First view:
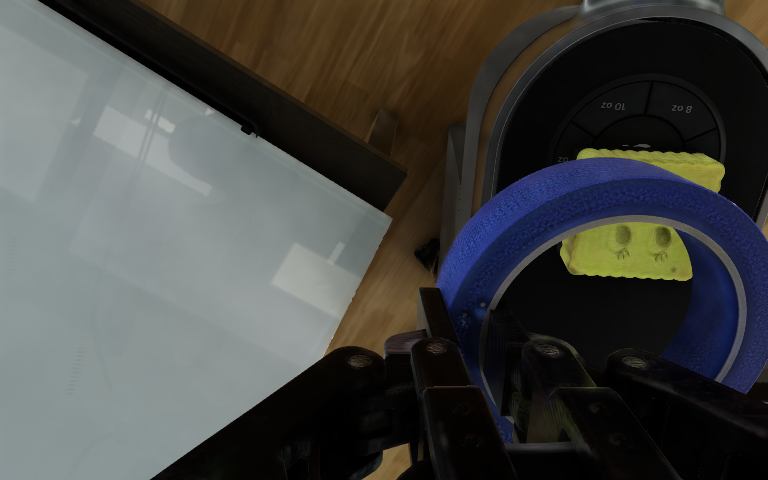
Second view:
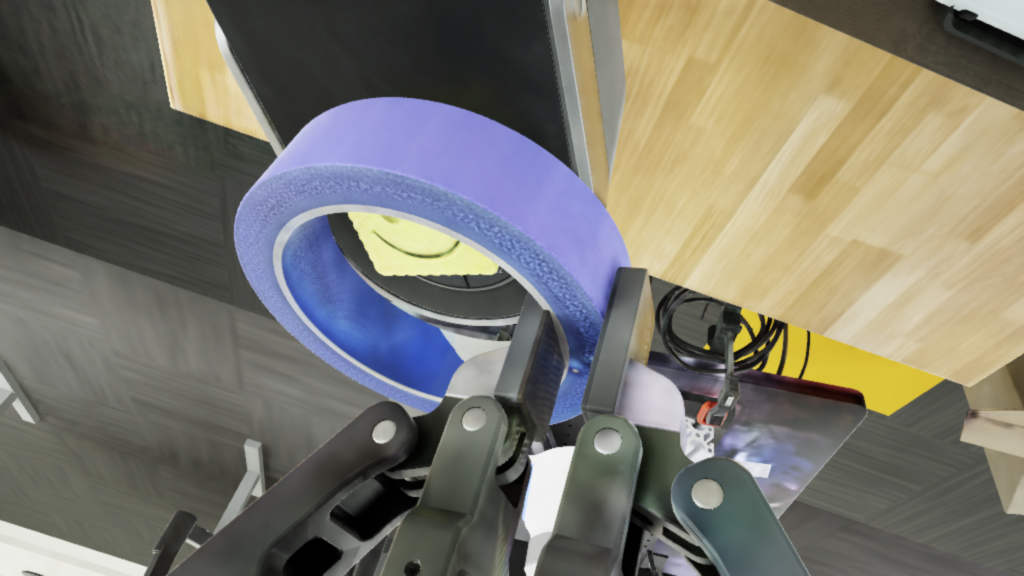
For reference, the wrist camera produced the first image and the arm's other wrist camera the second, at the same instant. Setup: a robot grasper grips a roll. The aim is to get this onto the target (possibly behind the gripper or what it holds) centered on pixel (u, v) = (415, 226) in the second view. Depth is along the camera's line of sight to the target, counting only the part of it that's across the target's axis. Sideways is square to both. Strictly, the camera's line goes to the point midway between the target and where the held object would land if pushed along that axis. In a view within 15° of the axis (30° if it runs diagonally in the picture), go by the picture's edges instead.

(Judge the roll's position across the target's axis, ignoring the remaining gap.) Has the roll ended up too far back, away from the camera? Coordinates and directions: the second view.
No
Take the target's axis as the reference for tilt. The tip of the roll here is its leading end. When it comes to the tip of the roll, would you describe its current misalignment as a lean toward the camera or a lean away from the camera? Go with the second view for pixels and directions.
Toward
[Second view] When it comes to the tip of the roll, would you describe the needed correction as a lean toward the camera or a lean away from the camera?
Away
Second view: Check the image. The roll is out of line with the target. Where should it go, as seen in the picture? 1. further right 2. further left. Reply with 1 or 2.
2
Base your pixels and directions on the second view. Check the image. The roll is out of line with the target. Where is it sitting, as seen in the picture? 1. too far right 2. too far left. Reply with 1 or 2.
1
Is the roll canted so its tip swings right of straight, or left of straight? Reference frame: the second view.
Right
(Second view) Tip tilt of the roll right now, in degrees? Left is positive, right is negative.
-3.2°
